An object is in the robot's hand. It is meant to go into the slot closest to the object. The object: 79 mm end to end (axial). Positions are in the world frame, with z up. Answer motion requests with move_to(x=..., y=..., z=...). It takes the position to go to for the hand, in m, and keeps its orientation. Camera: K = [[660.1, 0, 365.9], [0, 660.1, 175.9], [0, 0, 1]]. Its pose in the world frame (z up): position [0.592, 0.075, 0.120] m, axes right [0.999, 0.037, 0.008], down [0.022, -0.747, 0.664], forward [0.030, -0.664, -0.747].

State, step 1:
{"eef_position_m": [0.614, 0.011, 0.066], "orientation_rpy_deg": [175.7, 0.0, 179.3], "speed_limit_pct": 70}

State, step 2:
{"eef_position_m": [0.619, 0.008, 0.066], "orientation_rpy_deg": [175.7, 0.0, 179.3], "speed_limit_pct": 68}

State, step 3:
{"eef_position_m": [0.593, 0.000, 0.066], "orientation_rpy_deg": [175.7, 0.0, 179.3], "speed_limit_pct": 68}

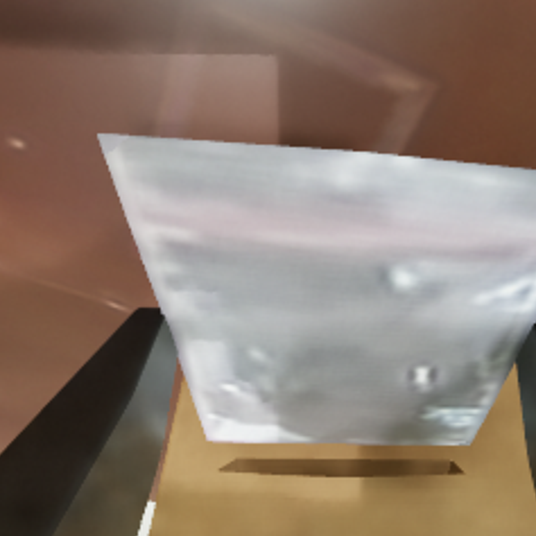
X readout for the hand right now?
0.593 m

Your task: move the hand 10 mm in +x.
move_to(x=0.603, y=0.000, z=0.066)

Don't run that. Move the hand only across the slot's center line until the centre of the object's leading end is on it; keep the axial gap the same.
move_to(x=0.594, y=0.000, z=0.063)
